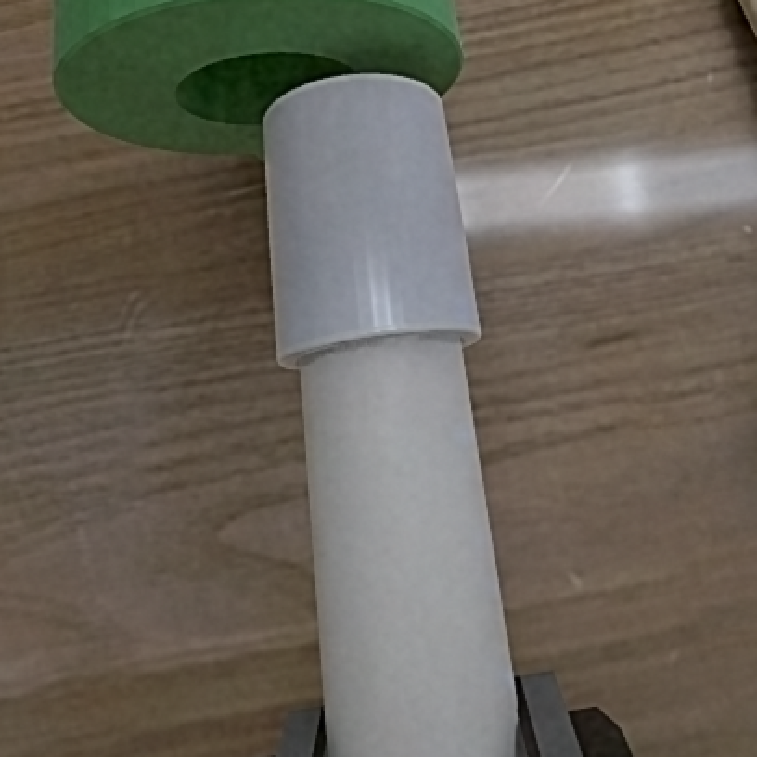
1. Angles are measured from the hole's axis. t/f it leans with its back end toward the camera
true

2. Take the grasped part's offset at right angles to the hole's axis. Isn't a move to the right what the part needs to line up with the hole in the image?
No

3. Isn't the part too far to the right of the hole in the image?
Yes
